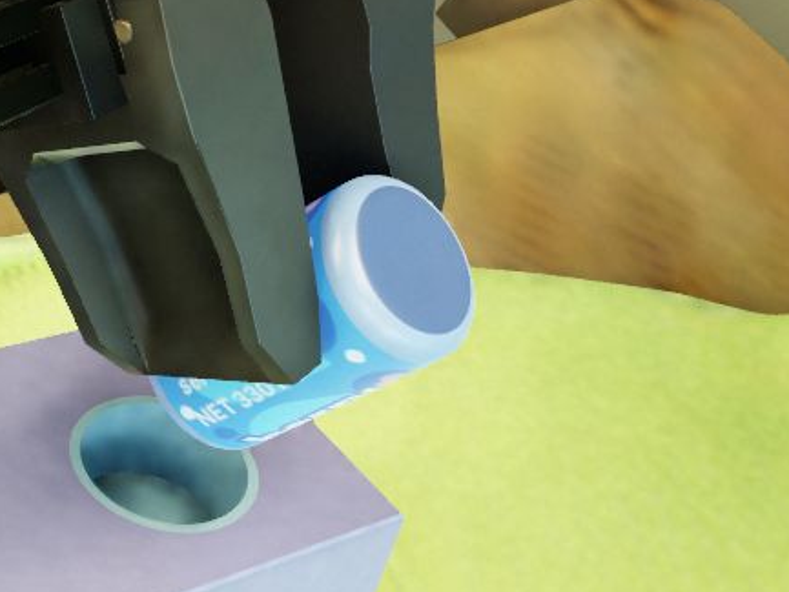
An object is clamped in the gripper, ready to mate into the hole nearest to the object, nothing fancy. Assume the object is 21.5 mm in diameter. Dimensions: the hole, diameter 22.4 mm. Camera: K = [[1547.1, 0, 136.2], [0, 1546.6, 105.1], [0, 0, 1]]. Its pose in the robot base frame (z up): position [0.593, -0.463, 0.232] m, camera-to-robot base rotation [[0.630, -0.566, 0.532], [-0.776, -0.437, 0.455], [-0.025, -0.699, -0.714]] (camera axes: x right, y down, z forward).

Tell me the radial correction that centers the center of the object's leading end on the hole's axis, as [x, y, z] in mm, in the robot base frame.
[-0.1, 1.6, 0.0]

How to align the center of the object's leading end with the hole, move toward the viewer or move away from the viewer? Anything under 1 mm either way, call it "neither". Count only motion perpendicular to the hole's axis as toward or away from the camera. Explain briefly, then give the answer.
Leading end at (202, 370), hole at (164, 460)
Gap along the axis ≈ 16.0 mm
Pushed straight in, it lands at (174, 467)
Its miss has a component of 3.2 px toward the viewer
Scale that way ≈ 5.14 px/mm
Offset = 3.2 / 5.14 = 0.6 mm
So: neither

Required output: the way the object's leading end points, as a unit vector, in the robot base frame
[-0.26, 0.57, -0.78]

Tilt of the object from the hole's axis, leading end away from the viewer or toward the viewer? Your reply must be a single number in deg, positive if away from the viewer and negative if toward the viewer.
19

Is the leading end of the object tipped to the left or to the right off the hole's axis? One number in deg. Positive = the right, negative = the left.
-29

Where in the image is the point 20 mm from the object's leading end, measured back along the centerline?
(309, 313)

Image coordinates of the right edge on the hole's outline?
(248, 486)

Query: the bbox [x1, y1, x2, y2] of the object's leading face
[136, 293, 266, 451]

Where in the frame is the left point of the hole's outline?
(81, 435)

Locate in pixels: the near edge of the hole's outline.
(147, 518)

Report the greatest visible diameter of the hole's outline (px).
173

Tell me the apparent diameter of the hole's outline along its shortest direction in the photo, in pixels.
114

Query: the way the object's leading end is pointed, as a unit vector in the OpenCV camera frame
[-0.58, 0.45, 0.68]

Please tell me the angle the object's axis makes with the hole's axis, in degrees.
35
